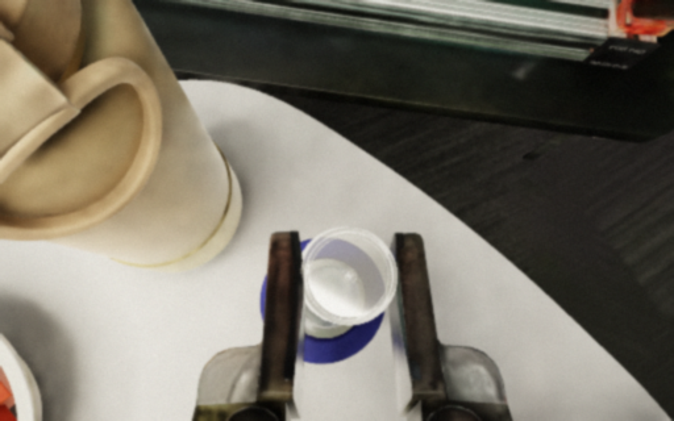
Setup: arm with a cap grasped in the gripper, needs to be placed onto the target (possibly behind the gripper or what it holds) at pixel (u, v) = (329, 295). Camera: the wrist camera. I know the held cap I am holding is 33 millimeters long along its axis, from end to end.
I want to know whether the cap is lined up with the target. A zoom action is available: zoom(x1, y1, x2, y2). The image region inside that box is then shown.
zoom(230, 210, 410, 390)
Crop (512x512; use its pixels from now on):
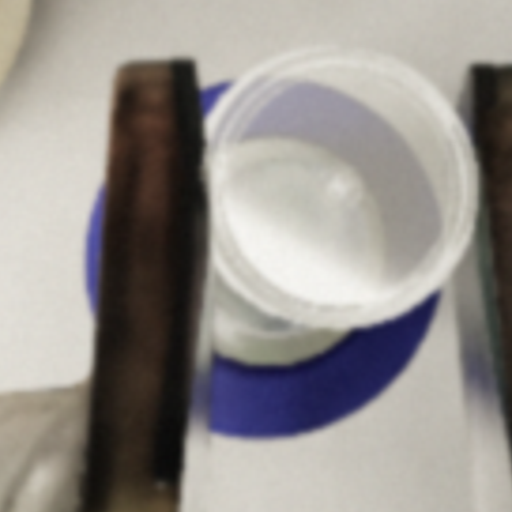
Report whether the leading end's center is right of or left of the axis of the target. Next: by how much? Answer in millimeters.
4.3 mm right
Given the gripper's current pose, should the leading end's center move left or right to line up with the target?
Left
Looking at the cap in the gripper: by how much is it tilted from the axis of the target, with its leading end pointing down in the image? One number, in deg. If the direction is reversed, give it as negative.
-4
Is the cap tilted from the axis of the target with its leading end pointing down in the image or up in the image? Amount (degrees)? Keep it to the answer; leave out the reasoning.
4° up
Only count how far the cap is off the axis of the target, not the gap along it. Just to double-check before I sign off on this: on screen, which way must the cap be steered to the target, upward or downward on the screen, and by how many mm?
Downward, 5.8 mm
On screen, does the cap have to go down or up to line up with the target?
Down
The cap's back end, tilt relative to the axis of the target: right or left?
Left
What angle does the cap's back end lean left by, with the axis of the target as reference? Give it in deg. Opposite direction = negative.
3
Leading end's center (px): [327, 184]
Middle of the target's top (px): [282, 244]
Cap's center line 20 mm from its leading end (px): [334, 185]
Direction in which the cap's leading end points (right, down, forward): [-0.01, 0.14, 0.99]
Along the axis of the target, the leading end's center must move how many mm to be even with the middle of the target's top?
Can't tell exactly when looking along the axis: roughly 0 to 8 mm. A side view would help.
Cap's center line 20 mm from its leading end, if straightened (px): [346, 167]
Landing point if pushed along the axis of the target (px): [325, 186]
